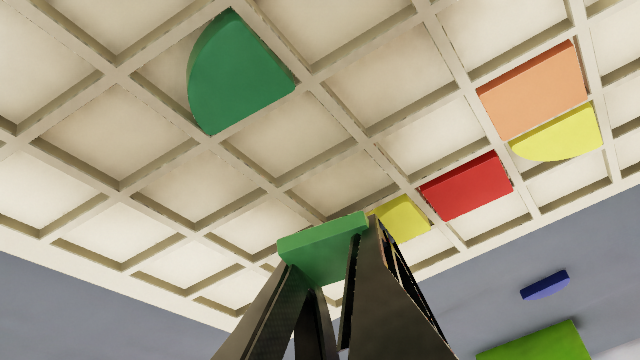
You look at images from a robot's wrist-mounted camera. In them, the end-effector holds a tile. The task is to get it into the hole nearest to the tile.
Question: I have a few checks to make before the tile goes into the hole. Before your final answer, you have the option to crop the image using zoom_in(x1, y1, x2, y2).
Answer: zoom_in(170, 50, 470, 350)
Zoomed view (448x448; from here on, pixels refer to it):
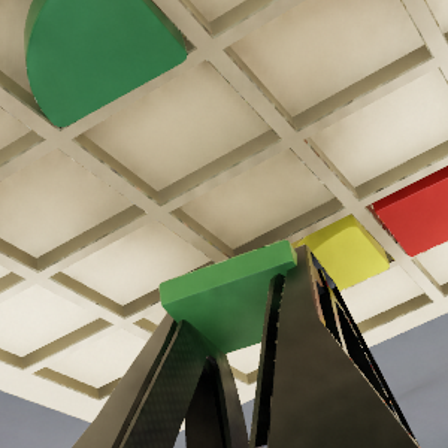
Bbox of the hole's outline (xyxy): [169, 148, 345, 262]
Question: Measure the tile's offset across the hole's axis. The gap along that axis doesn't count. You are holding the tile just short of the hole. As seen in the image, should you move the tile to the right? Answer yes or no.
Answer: Yes
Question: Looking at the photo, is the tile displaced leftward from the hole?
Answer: Yes
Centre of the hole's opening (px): (260, 210)
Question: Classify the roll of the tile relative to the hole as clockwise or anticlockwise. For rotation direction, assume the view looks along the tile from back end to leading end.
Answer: Clockwise
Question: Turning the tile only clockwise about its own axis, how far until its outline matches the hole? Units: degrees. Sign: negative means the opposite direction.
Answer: -10
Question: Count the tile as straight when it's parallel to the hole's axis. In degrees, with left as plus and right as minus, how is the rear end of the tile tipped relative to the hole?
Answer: +3°
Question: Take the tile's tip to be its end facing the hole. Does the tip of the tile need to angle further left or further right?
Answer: Further left
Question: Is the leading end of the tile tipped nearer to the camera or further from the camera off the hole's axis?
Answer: Further
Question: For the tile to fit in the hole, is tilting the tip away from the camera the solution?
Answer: No
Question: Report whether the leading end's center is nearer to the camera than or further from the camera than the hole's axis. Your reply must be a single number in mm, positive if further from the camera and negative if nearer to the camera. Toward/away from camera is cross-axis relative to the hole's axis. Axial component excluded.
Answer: 1.5
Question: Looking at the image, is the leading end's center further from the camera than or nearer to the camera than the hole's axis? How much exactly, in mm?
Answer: Further, 1.5 mm
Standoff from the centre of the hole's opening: 15.7 mm
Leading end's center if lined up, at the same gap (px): (280, 277)
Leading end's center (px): (244, 291)
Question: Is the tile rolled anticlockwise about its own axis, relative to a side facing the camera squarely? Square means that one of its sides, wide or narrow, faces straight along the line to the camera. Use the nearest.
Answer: Yes
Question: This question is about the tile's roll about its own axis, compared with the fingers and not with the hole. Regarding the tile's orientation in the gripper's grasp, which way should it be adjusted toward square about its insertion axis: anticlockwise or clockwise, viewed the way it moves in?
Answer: Anticlockwise
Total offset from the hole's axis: 7.5 mm
